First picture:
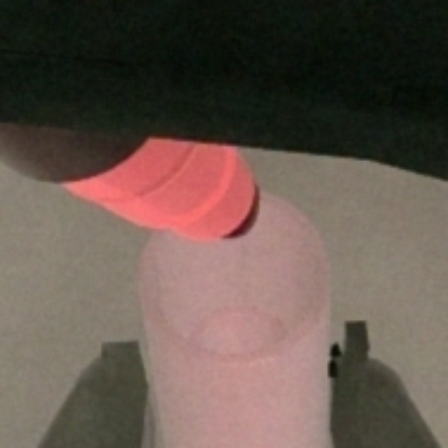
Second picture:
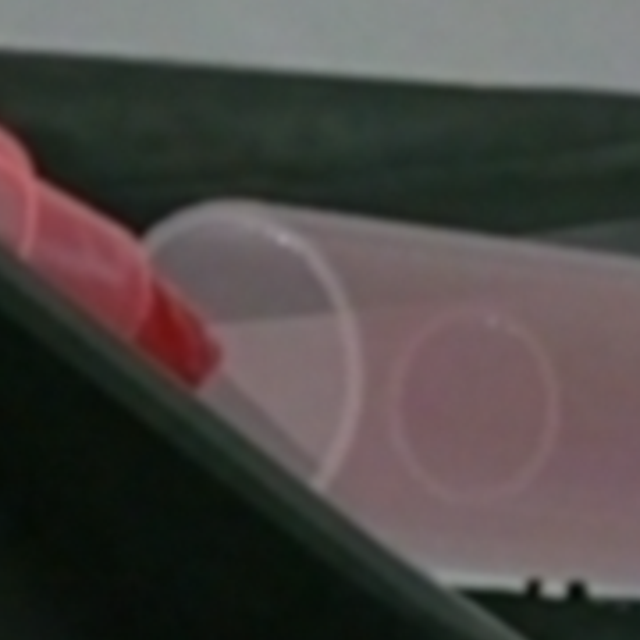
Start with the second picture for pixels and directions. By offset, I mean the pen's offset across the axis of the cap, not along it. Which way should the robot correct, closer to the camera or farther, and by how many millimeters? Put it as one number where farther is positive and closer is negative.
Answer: +2.2 mm
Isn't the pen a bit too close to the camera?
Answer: Yes
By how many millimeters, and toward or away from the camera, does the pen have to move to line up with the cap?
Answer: 2.2 mm away from the camera.
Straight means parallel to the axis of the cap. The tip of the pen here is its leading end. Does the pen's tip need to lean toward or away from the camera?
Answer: It needs to lean away from the camera.
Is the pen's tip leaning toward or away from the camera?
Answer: It's leaning toward the camera.
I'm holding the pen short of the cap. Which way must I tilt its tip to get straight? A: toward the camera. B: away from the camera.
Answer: B
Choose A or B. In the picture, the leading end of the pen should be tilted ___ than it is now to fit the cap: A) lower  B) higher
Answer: B
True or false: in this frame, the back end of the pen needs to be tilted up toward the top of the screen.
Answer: False
